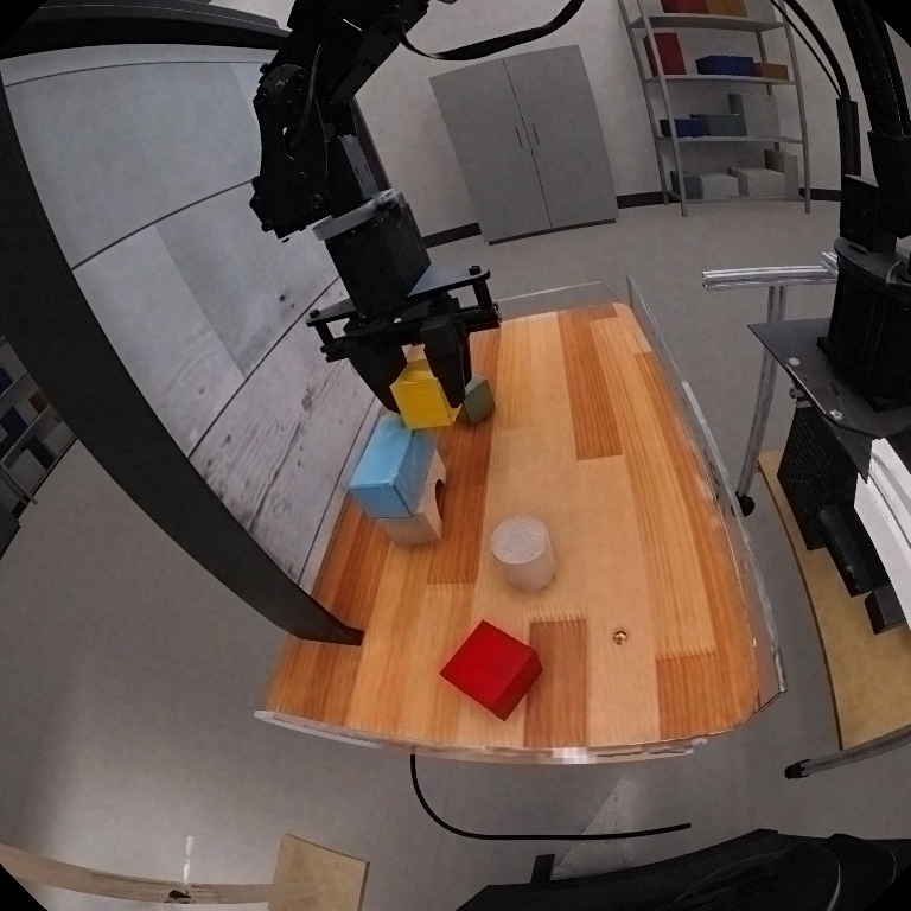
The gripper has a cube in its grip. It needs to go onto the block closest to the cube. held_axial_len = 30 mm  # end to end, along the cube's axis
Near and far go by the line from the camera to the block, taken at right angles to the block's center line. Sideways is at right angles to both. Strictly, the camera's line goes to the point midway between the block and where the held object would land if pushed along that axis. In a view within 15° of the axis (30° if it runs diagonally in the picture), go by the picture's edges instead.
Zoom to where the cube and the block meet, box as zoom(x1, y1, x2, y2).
zoom(350, 300, 600, 550)
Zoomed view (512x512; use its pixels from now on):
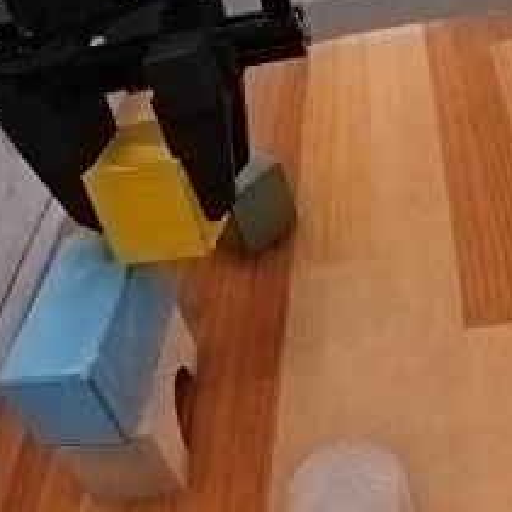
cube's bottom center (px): (177, 233)
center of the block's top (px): (74, 298)
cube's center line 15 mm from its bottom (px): (161, 187)
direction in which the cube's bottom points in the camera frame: [0.28, 0.77, 0.58]
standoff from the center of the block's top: 3.4 mm
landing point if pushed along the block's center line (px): (181, 242)
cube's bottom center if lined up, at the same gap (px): (69, 289)
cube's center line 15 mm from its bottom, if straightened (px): (159, 190)

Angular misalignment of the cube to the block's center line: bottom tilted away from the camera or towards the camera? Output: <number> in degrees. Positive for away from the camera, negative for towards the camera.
-4.5

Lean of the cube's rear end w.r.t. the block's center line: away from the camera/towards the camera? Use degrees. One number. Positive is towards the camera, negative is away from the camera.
-4.5

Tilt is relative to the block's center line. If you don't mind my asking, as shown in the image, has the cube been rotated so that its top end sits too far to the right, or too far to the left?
Its top end sits 2.7° too far to the right.

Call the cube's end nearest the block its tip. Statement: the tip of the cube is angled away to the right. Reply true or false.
false

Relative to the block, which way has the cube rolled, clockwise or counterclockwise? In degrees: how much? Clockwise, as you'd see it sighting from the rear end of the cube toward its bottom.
clockwise, 0.4°
